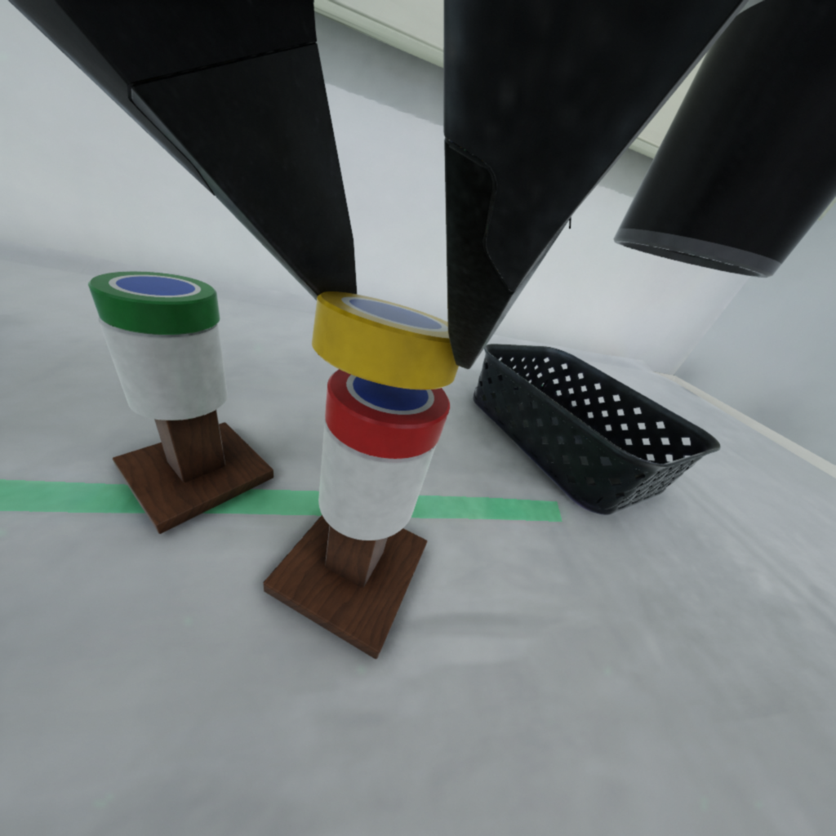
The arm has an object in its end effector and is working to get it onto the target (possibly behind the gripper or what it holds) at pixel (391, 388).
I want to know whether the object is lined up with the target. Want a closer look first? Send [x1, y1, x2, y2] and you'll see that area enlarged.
[240, 230, 570, 560]
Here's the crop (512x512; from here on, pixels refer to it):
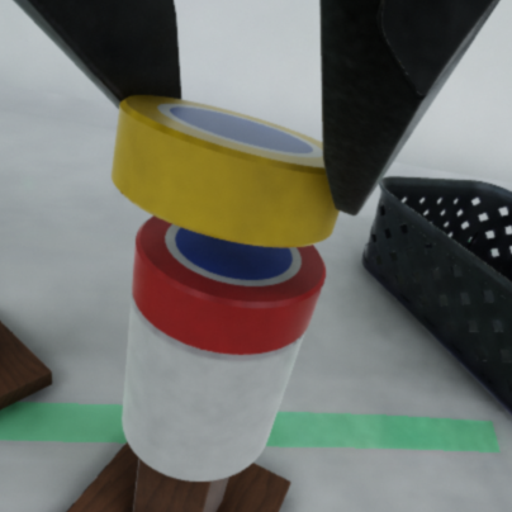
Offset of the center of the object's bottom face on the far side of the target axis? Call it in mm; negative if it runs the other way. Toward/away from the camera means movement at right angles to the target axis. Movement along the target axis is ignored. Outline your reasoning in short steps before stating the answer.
Lower end at [226, 200], target at [235, 246]
Gap along the axis ≈ 12.8 mm
Pushed straight on, it lands at [215, 259]
Its miss has a component of 16.8 px towards the camera
Scale that way ≈ 2.44 px/mm
Offset = 16.8 / 2.44 = 6.9 mm
=> -6.9
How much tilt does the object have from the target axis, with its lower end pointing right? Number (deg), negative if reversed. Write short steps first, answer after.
Lower end at [226, 200]
10 mm back along its center line: [239, 146]
If it were straight, that would be at [236, 147]
The difference has a component of 2.4 px right
At about 5.84 px/mm, that's 2.4 / 5.84 = 0.4 mm
Its rear end leans asin(0.4 / 10) = 2° that way, so its lower end points left
=> -2
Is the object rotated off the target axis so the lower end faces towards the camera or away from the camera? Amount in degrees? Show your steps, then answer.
Lower end at [226, 200]
10 mm back along its center line: [239, 146]
If it were straight, that would be at [236, 147]
The difference has a component of 2.2 px away from the camera
At about 1.81 px/mm, that's 2.2 / 1.81 = 1.2 mm
Its rear end leans asin(1.2 / 10) = 7° that way, so its lower end points towards the camera
=> 7° towards
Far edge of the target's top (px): [241, 206]
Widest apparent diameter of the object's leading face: 227 px
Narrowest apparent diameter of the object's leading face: 68 px
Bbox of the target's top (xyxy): [135, 202, 325, 304]
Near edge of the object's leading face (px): [216, 240]
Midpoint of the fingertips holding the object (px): [247, 159]
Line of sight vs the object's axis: 73°
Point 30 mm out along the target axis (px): [266, 100]
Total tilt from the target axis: 7°
